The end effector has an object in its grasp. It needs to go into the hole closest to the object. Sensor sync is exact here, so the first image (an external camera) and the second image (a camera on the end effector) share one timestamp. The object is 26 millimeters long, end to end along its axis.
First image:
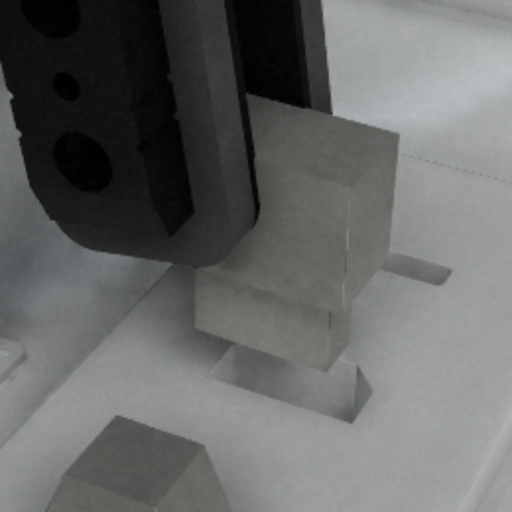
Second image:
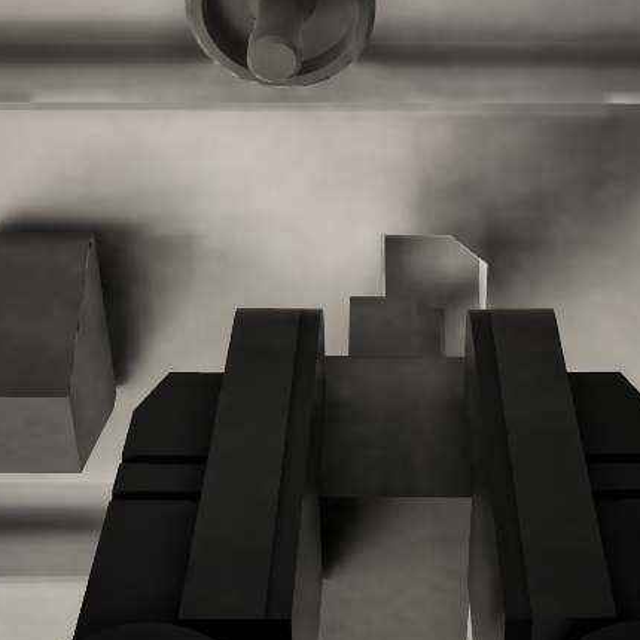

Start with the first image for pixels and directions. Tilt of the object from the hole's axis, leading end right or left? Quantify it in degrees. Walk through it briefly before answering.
Leading end at x=275, y=330
20 mm back along its center line: x=282, y=181
If it were straight, that would be at x=279, y=181
The difference has a component of 2.9 px right
At about 9.42 px/mm, that's 2.9 / 9.42 = 0.3 mm
Its rear end leans asin(0.3 / 20) = 1° that way, so its leading end points left
So: left, 1°
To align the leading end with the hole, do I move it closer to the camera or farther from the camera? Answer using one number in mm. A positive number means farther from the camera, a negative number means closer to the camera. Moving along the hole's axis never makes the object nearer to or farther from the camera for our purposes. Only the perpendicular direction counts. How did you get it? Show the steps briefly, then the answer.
The first image: leading end at x=275, y=330, hole at x=296, y=374
The second image: leading end at x=393, y=362, hole at x=433, y=309
Let g be the gap along the axis, d the offset away from the first image's camera, and s the offset to the right in the first image
s ≈ -2.6 mm
In the first image it looks 4.8 mm out along the axis: 0.78 g + 0.63 d + 0.01 s = 4.8
In the second image it looks -3.9 mm across the axis (right is positive): 0.92 d + 0.39 s = -3.9
Solving: g = 8.7 mm, d = -3.1 mm
So: 3.1
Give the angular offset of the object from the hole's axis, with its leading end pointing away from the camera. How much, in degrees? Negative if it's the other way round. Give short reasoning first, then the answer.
Leading end at x=275, y=330
20 mm back along its center line: x=282, y=181
If it were straight, that would be at x=279, y=181
The difference has a component of 0.3 px farther from the camera
At about 4.96 px/mm, that's 0.3 / 4.96 = 0.1 mm
Its rear end leans asin(0.1 / 20) = 0° that way
So: 0
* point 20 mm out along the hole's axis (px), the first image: x=301, y=234
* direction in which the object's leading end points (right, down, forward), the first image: [-0.06, 0.83, 0.55]
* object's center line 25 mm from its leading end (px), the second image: x=394, y=576
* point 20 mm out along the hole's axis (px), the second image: x=436, y=458
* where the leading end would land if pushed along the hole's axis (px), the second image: x=394, y=301
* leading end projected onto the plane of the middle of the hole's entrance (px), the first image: x=274, y=390
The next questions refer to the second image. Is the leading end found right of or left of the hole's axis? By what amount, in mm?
left, 3.9 mm
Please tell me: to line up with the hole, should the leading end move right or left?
right
